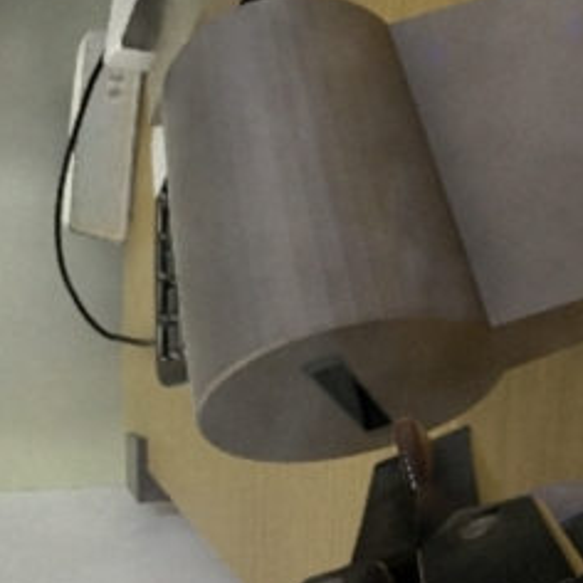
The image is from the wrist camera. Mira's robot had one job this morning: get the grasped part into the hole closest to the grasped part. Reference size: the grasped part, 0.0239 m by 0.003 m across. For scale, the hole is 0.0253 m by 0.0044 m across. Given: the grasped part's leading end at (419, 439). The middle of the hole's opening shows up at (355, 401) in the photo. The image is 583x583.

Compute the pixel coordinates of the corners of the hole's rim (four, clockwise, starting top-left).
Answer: (309, 373), (341, 362), (393, 423), (366, 432)

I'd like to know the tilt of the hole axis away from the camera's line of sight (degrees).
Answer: 67°

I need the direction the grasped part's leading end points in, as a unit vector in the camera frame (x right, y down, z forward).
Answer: [-0.28, -0.87, 0.42]

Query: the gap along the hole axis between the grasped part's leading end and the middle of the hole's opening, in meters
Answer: 0.009 m

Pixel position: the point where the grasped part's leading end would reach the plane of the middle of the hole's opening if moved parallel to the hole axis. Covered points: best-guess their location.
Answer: (402, 378)

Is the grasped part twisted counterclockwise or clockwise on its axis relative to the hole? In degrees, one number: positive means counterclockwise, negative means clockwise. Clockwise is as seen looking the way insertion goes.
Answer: 0

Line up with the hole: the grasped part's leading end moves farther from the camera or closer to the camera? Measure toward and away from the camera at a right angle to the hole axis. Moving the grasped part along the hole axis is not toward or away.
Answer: Farther

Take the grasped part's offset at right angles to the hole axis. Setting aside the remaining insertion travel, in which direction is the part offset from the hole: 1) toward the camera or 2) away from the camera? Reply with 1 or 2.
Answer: 1
